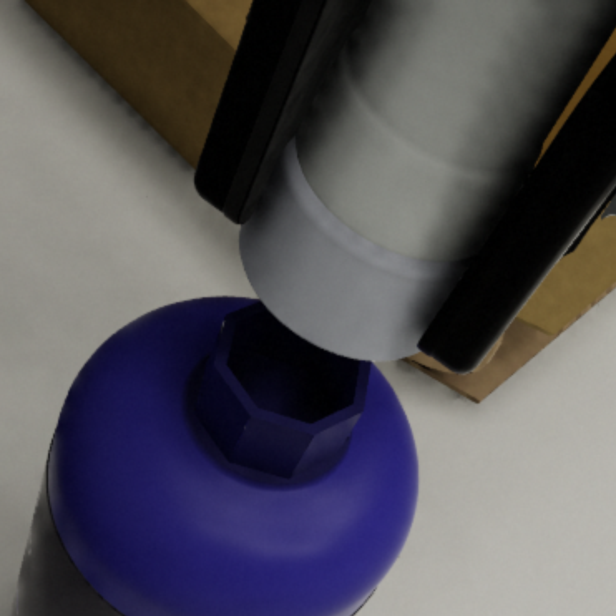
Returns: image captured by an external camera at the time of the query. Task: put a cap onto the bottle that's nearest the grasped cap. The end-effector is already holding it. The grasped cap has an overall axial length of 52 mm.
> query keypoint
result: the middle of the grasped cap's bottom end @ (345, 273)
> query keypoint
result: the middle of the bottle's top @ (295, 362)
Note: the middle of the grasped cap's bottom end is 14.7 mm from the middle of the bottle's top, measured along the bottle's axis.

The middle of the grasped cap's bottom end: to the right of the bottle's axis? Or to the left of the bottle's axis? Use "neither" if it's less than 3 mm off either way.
neither
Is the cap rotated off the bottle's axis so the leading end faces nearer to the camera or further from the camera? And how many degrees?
Nearer, 5°
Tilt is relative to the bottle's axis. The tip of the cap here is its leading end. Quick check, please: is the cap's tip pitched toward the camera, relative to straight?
Yes
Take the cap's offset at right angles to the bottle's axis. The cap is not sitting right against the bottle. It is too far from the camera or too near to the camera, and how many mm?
Too far from the camera, by 3 mm.
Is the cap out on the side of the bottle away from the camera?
Yes
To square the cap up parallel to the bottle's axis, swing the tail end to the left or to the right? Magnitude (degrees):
Left, 2°
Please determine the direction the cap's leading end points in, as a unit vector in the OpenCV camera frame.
[-0.43, 0.53, 0.73]
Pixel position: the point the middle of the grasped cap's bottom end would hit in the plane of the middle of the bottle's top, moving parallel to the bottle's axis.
(307, 346)
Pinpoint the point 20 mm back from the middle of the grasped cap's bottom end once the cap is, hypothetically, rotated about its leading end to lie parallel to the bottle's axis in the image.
(409, 149)
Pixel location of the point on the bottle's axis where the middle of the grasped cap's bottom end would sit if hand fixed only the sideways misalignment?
(333, 288)
